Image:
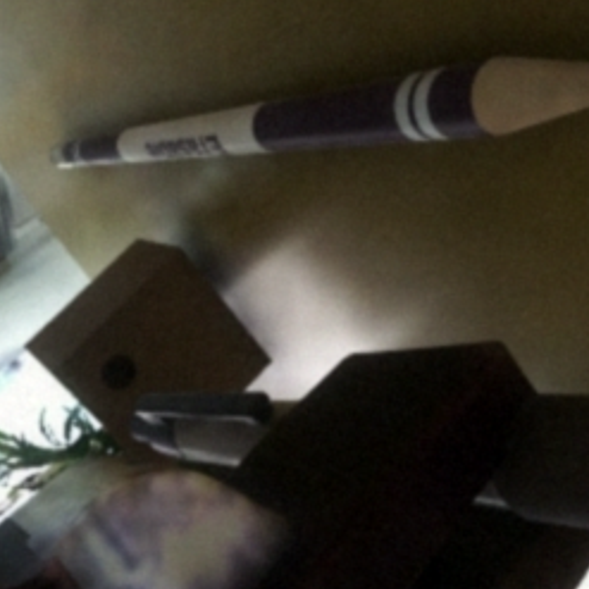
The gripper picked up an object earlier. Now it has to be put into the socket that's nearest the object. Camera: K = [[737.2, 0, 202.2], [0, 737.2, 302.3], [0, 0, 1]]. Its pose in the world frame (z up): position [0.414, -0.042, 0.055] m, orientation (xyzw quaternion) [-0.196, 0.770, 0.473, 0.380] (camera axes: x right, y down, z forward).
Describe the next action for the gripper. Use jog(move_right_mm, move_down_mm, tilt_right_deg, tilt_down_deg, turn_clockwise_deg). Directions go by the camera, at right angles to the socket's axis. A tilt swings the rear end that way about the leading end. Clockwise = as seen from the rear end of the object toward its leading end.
jog(6.7, -1.3, -4, 15, 0)
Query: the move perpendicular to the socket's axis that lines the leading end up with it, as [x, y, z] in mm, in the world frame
[-1.7, 1.7, -6.4]
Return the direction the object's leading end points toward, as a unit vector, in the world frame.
[0.56, 0.80, 0.19]
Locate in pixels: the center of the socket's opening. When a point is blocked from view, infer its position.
(119, 372)
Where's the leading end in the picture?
(141, 425)
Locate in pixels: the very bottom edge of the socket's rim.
(119, 390)
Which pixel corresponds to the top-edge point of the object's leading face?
(140, 410)
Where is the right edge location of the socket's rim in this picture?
(136, 370)
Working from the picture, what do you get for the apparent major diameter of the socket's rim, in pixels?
37
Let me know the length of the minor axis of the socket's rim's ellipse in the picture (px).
34
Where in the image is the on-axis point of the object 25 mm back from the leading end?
(203, 430)
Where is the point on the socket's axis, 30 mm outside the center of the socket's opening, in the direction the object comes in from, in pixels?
(167, 408)
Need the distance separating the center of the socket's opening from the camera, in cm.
17.2 cm
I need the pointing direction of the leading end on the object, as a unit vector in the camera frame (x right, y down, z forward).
[-0.46, 0.12, 0.88]
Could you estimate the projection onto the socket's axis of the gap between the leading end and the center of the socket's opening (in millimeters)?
33.7
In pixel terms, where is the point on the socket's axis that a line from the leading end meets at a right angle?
(175, 413)
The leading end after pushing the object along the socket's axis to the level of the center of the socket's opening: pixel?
(90, 381)
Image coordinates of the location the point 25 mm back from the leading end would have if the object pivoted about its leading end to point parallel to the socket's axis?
(197, 473)
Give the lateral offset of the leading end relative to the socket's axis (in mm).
6.8
